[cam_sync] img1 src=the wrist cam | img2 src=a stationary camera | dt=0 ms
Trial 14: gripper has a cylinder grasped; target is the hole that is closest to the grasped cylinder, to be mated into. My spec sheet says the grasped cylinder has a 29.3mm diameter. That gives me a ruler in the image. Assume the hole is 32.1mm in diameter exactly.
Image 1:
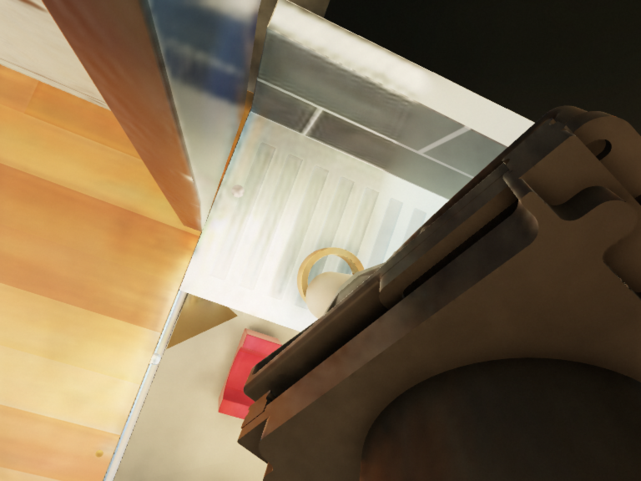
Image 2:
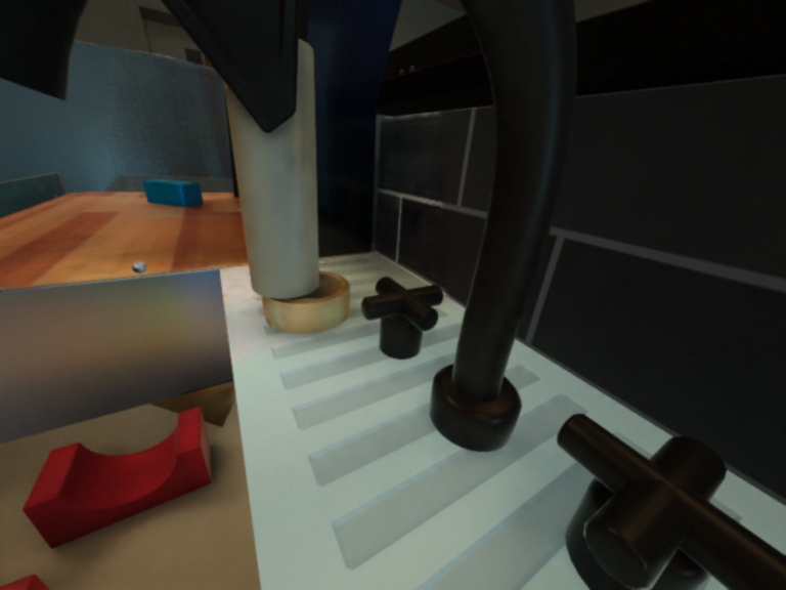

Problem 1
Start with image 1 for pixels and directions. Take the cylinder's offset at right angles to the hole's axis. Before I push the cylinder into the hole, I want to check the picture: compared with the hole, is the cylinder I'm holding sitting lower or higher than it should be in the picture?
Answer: lower

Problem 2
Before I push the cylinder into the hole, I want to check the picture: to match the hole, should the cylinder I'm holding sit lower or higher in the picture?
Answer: higher

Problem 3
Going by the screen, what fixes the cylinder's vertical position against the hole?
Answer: Bring it higher
